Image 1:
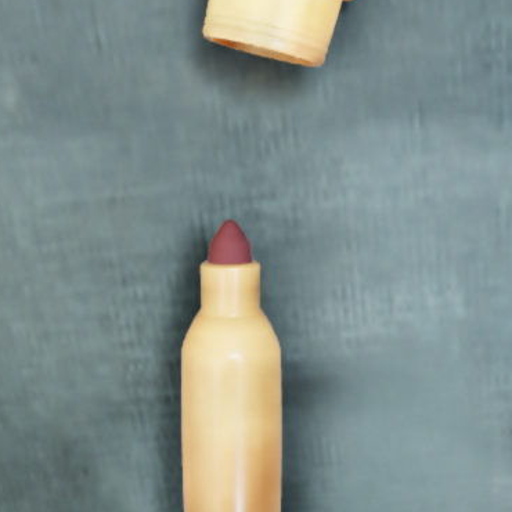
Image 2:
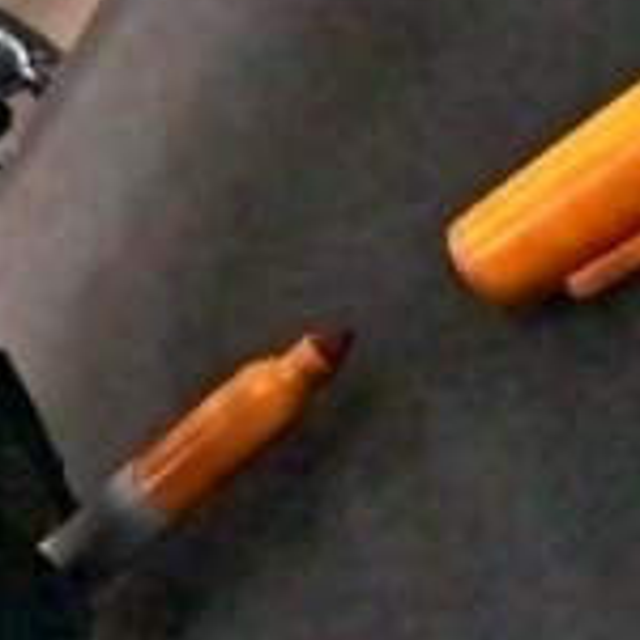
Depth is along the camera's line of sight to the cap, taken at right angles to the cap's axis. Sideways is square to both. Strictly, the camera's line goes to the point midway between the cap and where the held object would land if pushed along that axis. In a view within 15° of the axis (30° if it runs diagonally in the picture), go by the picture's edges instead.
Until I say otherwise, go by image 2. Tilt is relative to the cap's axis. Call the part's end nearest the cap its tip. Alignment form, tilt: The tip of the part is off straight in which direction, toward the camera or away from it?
The tip is off straight by 14° away from the camera.
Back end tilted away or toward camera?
toward
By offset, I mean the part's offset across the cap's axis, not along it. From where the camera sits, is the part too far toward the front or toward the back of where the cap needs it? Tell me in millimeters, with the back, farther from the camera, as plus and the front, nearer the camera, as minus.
-4 mm
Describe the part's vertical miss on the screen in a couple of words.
Too far up
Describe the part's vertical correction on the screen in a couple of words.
Move it down
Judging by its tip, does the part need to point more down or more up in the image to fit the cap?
down
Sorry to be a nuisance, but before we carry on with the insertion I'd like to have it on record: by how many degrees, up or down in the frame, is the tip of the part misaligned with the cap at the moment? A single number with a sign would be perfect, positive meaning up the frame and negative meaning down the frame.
+5°
